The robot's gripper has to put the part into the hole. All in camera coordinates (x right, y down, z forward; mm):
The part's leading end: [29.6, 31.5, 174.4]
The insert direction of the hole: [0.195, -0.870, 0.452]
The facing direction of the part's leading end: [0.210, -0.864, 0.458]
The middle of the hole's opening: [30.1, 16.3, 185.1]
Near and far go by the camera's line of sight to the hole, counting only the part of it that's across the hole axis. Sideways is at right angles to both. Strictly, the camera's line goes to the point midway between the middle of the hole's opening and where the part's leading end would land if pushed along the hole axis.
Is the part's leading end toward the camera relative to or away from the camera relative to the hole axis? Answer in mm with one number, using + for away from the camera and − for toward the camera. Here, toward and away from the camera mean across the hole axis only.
-2
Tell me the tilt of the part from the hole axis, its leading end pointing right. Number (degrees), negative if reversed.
1
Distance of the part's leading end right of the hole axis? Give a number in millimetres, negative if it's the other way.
3
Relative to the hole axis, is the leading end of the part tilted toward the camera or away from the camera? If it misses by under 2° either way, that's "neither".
neither
